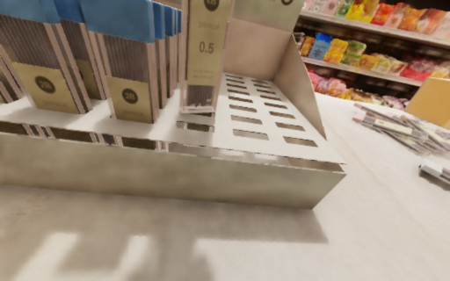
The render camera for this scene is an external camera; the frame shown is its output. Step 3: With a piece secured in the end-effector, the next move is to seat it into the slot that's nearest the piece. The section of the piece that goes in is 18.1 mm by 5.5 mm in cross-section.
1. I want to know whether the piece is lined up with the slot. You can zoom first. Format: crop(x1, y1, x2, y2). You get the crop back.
crop(110, 0, 290, 180)
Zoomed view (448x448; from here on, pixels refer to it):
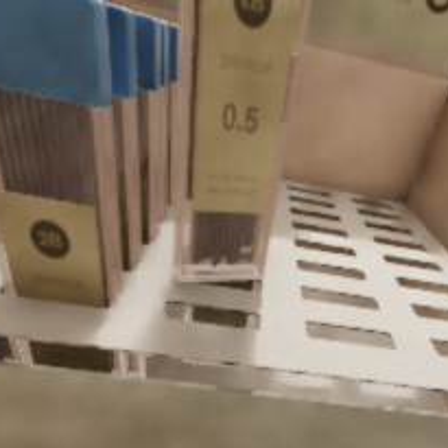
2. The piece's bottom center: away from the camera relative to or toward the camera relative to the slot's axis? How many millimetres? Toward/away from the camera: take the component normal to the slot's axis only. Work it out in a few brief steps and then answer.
Bottom at (219, 275), slot at (220, 279)
Gap along the axis ≈ 1.1 mm
Pushed straight in, it lands at (218, 279)
Its miss has a component of 0.5 px toward the camera
Scale that way ≈ 2.24 px/mm
Offset = 0.5 / 2.24 = 0.2 mm
Answer: toward, 0.2 mm
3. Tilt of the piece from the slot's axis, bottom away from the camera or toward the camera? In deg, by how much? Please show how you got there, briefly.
If it were straight, the piece would be seen about 63° from end-on
It's seen about 61° from end-on
Its back end leans 63 - 61 = 2° toward the camera, so its bottom points away from the camera
Answer: away, 2°
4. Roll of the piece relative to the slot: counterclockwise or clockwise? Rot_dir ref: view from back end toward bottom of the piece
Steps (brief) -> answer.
Across its bottom, its midline runs from (174, 276) to (259, 274)
Matched to the slot, that would run from (175, 268) to (262, 282)
So it's rolled about 21° counterclockwise
Answer: counterclockwise
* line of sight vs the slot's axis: 62°
